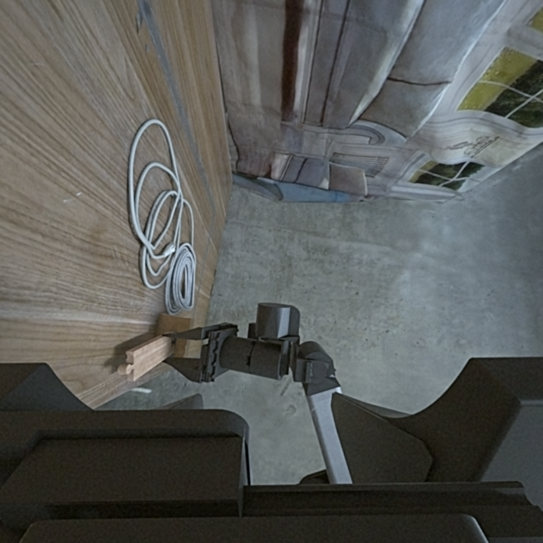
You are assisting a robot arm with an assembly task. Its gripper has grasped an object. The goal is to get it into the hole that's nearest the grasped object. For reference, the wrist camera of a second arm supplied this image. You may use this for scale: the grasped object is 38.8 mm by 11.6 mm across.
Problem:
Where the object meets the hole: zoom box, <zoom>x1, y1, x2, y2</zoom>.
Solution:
<zoom>100, 300, 200, 400</zoom>
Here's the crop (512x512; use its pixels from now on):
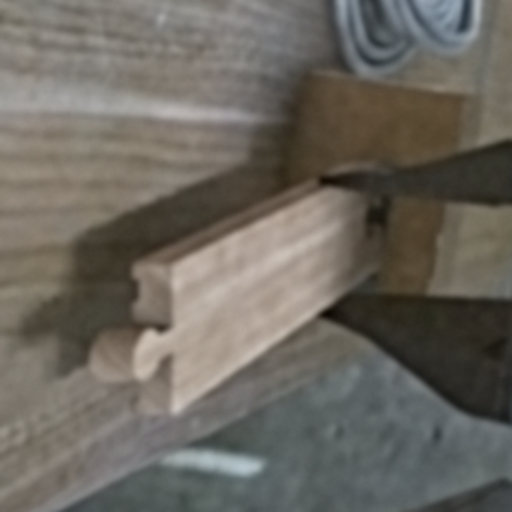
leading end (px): (366, 214)
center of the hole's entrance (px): (367, 229)
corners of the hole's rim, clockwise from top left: (361, 172), (394, 177), (372, 286), (338, 281)
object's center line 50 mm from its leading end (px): (310, 246)
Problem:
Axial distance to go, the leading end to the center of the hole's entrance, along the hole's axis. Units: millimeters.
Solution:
Hard to tell at this size: about 0 to 42 mm. A closer look would help.
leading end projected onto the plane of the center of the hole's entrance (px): (372, 212)
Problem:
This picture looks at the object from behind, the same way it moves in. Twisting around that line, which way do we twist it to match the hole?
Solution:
Clockwise.
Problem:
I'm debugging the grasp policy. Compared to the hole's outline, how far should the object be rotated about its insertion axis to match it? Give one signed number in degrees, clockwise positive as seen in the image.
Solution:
10°
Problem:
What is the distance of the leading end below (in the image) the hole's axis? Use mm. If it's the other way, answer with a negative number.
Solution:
-5.3
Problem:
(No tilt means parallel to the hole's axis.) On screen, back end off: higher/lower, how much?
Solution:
Lower, 5°
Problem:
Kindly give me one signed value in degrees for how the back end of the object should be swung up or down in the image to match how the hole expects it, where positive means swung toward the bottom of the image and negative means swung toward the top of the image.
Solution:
-5°
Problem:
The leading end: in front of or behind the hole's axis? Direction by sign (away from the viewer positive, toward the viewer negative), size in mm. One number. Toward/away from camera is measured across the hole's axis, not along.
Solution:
-3.6
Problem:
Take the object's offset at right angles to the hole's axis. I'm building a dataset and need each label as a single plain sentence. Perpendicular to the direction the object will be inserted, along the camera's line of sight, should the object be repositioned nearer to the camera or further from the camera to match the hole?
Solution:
It should be repositioned further from the camera.
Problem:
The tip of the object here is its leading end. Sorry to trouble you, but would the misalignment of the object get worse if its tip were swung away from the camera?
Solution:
No
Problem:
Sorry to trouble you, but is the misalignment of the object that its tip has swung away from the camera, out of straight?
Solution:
No
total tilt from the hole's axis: 7°
